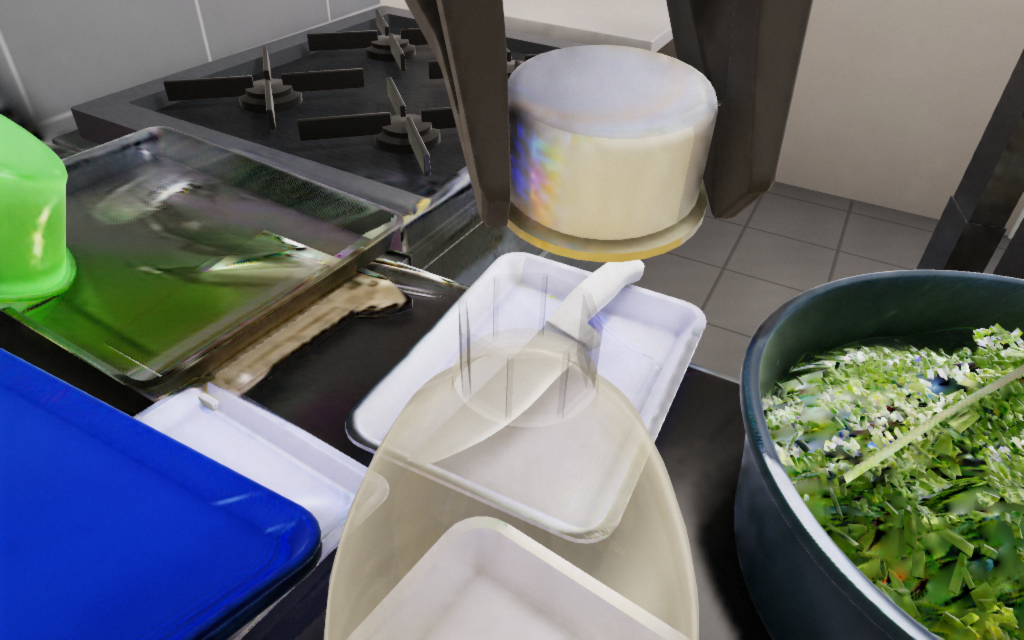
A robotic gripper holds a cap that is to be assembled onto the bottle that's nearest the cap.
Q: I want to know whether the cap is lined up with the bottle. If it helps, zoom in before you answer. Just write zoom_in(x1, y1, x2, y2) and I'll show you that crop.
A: zoom_in(440, 50, 910, 520)
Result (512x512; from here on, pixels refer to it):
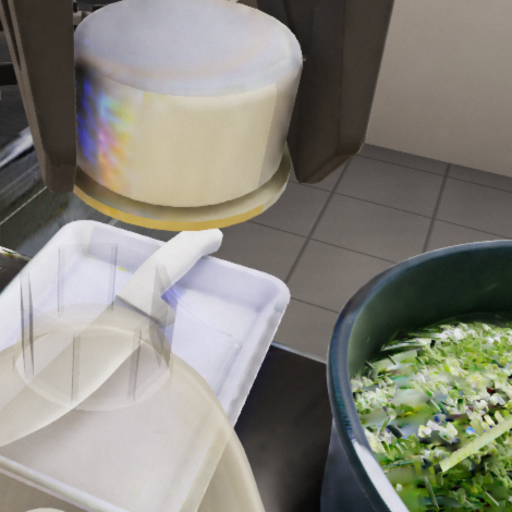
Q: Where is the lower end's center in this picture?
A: (172, 158)
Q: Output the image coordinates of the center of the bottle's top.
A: (97, 285)
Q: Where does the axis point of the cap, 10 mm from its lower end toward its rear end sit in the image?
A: (179, 95)
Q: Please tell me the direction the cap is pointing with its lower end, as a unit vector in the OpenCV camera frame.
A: [-0.01, 0.72, 0.70]
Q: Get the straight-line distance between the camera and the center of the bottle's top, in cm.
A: 11.8 cm
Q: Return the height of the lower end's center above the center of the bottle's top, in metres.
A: 0.0213 m
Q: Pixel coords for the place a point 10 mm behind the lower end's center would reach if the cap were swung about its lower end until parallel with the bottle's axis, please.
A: (180, 92)
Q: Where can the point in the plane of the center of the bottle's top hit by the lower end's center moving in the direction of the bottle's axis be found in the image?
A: (158, 278)
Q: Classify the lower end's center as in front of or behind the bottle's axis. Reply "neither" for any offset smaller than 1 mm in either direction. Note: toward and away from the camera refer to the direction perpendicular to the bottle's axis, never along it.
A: behind
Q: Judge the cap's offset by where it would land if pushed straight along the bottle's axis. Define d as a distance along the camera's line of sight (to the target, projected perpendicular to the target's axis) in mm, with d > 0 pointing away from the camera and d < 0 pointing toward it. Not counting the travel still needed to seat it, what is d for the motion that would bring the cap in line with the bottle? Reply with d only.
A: -3.4
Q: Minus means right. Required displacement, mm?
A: 9.5 mm
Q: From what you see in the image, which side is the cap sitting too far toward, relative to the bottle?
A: The right
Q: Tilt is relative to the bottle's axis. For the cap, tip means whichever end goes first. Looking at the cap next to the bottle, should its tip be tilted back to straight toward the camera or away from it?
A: Its tip should be tilted back toward the camera.
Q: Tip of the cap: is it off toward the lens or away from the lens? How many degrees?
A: Away from the lens, 6°
